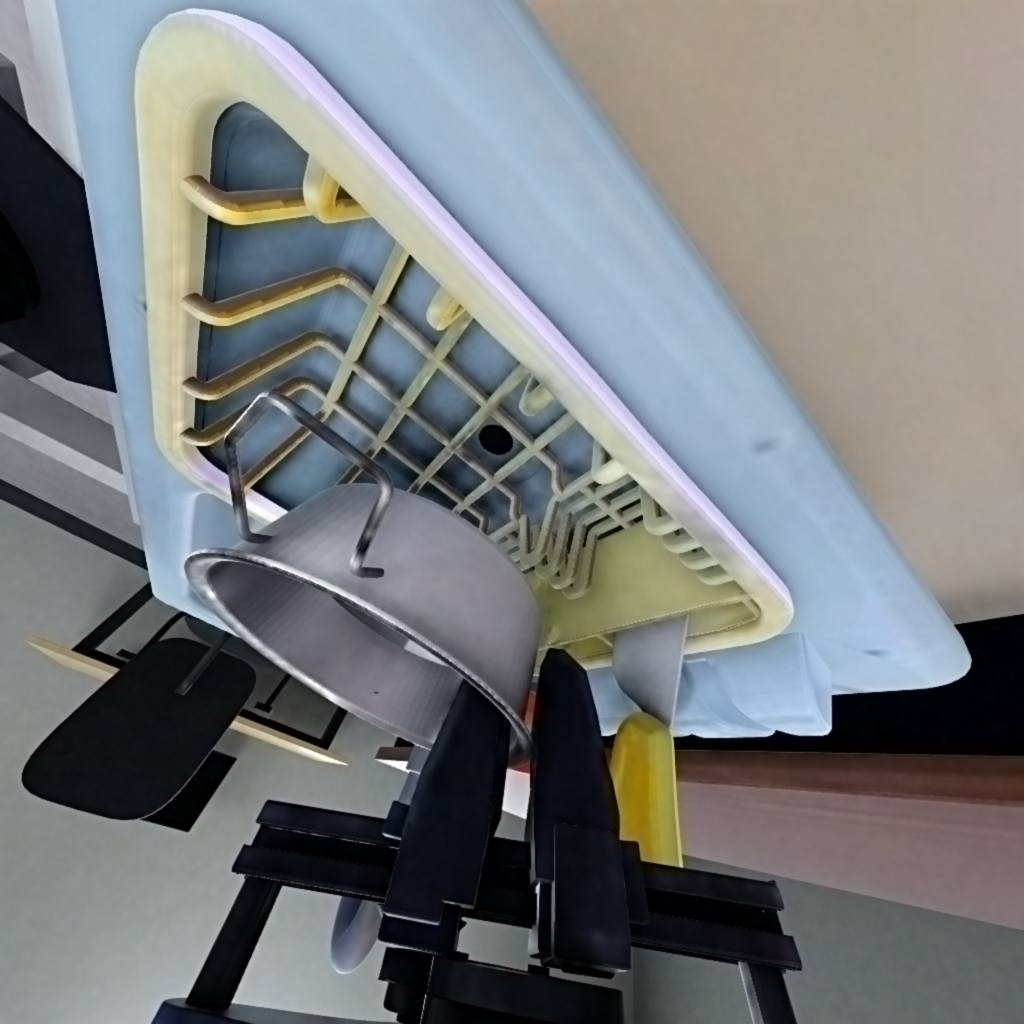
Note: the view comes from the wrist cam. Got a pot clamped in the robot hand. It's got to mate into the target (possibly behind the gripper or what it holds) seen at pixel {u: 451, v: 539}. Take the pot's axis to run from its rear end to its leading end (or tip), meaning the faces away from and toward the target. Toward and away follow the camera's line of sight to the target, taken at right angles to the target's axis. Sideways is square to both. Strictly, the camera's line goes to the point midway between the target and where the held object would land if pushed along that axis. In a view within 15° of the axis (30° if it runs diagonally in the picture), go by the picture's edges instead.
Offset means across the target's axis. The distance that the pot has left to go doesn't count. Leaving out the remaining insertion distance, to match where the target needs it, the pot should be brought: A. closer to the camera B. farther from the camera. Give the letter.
A

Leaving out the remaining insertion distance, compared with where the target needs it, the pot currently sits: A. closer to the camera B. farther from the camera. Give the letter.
B

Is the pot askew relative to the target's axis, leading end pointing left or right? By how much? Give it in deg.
7° right
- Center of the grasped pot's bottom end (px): (424, 580)
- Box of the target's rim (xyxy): [174, 17, 783, 674]
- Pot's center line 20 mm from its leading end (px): (389, 632)
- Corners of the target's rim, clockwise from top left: (175, 17), (783, 626), (523, 674), (174, 466)
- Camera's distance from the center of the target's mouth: 11.7 cm
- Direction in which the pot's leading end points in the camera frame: [0.34, -0.64, 0.69]
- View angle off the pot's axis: 63°
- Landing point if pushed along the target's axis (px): (436, 556)
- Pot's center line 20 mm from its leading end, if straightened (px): (396, 635)
